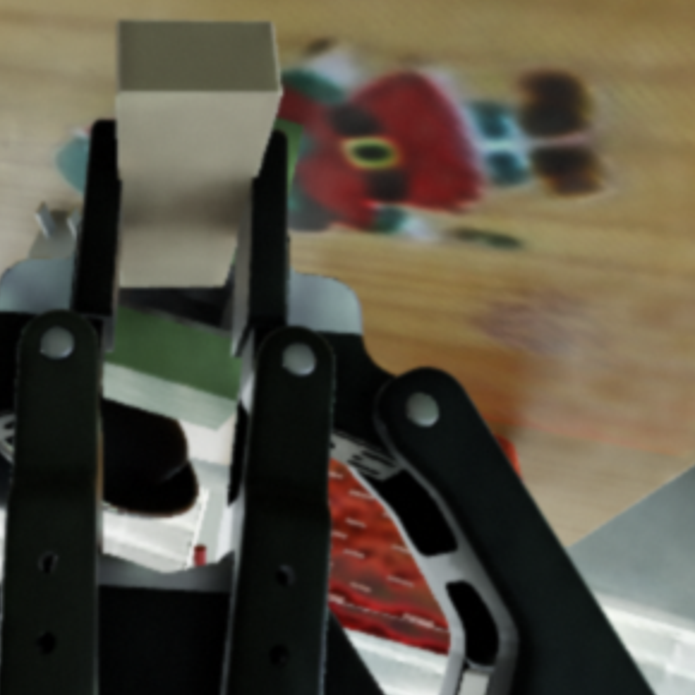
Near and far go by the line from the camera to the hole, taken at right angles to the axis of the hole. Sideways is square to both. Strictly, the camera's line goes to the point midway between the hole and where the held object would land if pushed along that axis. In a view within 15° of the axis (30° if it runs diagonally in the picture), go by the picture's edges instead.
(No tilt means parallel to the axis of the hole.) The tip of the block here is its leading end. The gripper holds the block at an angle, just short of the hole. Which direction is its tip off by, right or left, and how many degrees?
Right, 6 degrees
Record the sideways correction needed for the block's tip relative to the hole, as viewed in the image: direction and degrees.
Left, 6°
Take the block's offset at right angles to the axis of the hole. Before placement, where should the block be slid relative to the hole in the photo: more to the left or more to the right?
It should be slid more to the right.
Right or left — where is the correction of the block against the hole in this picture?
Right
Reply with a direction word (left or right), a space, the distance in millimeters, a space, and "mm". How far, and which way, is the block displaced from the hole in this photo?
left 6.3 mm
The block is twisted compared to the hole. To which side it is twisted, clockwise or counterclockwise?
Counterclockwise
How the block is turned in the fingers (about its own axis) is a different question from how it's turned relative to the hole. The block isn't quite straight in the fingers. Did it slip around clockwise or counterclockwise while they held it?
It slipped around counterclockwise, 5 degrees.
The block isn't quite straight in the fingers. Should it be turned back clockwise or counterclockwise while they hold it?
It should be turned back clockwise, 5 degrees.
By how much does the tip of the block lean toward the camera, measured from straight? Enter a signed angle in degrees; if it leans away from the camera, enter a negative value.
-2°
